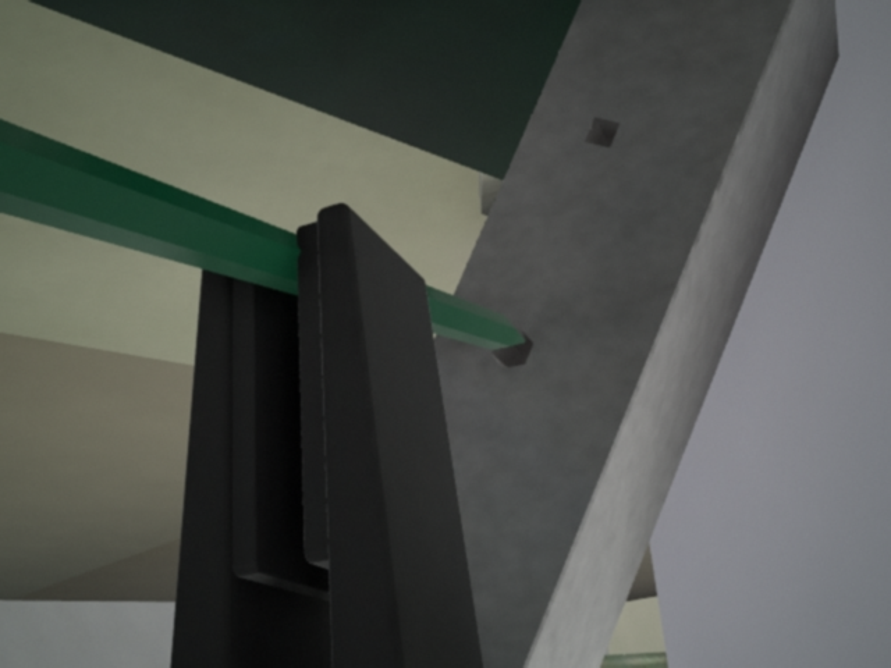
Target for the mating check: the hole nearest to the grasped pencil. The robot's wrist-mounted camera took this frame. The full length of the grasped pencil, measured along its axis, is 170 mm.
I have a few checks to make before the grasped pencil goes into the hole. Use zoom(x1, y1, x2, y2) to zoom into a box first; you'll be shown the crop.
zoom(460, 250, 600, 390)
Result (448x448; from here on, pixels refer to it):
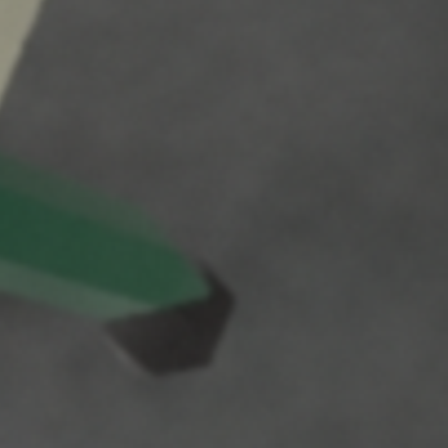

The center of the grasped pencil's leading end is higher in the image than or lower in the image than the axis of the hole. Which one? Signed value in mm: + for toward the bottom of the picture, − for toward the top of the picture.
-0.5

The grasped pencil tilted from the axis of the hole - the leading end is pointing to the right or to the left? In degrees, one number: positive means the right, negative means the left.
0

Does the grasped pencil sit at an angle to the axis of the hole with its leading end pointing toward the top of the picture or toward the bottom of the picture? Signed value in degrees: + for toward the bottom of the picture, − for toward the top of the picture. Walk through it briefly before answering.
Leading end at (203, 290)
30 mm back along its center line: (57, 241)
If it were straight, that would be at (49, 142)
The difference has a component of 96.6 px toward the bottom of the picture
At about 16.26 px/mm, that's 96.6 / 16.26 = 5.9 mm
Its rear end leans asin(5.9 / 30) = 11° that way, so its leading end points toward the top of the picture
Answer: -11
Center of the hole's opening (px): (165, 313)
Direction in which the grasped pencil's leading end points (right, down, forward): [0.35, 0.10, 0.93]
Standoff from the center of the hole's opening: 2.1 mm
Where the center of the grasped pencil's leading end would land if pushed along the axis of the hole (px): (213, 300)
